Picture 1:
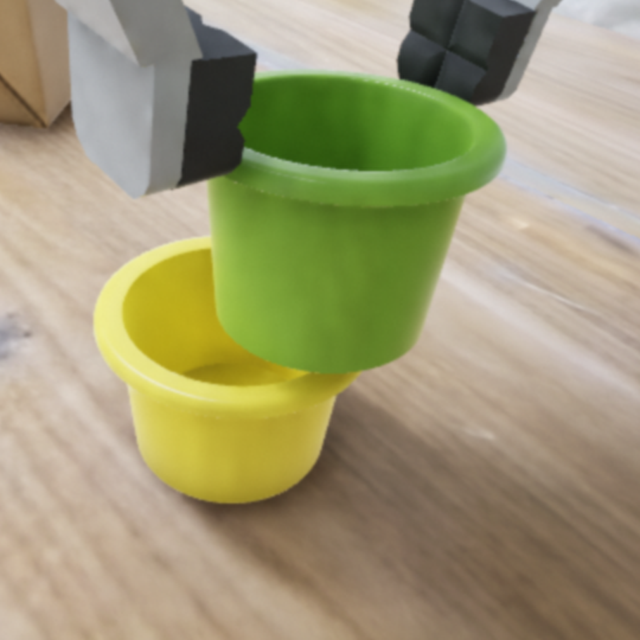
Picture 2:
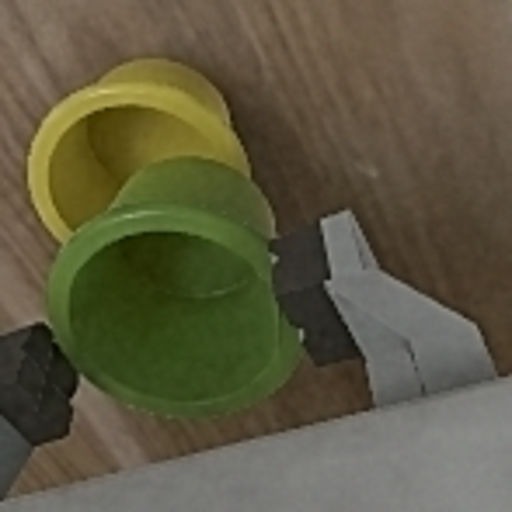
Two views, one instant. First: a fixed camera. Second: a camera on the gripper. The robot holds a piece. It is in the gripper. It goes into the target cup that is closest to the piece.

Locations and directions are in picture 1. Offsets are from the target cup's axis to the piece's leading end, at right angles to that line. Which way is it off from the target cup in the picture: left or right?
Right
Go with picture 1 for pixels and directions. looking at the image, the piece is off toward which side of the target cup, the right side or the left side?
the right side
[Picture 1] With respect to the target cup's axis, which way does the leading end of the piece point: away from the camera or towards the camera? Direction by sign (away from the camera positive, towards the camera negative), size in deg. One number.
-2.5
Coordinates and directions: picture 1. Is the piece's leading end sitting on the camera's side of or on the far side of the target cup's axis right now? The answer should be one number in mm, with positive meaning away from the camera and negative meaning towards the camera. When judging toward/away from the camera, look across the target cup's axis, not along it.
-3.4
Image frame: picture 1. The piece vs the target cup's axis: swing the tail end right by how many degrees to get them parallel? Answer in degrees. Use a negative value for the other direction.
+1.7
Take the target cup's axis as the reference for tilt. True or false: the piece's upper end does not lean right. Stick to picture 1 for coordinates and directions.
true
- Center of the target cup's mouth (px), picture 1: (237, 306)
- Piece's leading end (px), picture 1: (319, 308)
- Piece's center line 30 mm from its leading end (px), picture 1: (337, 155)
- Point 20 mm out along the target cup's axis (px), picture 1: (242, 216)
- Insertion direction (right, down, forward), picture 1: [-0.09, 0.75, 0.66]
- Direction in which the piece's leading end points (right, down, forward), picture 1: [-0.06, 0.78, 0.63]
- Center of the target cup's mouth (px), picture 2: (135, 189)
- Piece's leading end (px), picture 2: (191, 229)
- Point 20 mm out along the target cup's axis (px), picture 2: (120, 235)
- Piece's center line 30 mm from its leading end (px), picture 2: (175, 303)
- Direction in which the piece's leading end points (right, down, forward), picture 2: [0.20, -0.44, 0.88]
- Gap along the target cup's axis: 4.1 mm
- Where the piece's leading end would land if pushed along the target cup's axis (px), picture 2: (193, 220)
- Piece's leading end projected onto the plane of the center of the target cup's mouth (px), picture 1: (317, 325)
